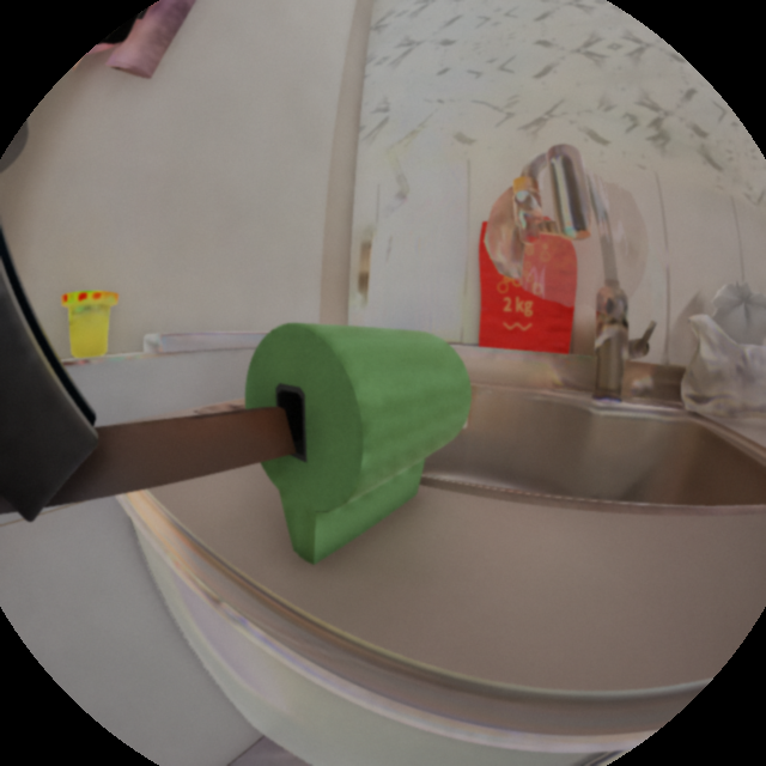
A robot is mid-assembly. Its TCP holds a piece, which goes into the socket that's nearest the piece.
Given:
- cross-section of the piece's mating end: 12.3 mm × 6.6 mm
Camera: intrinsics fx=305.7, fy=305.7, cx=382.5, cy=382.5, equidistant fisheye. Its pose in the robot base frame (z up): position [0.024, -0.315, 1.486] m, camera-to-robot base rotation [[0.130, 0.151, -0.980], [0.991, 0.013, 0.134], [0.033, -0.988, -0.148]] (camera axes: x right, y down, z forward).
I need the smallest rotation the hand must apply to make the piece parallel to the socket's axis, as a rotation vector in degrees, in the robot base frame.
[2, 2, 0]
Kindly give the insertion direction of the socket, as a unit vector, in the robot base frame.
[-0.72, 0.69, 0.00]
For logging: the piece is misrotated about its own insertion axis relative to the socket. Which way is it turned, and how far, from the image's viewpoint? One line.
counterclockwise 25 degrees
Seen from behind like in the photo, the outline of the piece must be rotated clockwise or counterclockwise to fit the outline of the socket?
clockwise
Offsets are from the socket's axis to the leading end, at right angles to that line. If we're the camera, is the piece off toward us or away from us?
toward us
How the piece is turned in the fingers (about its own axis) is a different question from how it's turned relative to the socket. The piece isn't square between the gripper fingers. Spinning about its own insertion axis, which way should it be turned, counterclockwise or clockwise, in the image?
clockwise
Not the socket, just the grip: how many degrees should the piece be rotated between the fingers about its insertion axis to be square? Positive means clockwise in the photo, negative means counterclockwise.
23°
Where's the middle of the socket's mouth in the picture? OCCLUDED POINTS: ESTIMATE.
(290, 421)
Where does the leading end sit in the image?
(289, 429)
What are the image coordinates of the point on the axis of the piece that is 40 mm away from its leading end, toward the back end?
(127, 458)
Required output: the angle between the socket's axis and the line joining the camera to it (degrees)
55°
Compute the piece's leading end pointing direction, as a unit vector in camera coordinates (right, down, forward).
[0.60, -0.06, 0.80]
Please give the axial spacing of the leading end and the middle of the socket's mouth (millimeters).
3.2 mm
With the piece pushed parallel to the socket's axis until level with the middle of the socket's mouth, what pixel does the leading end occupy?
(299, 427)
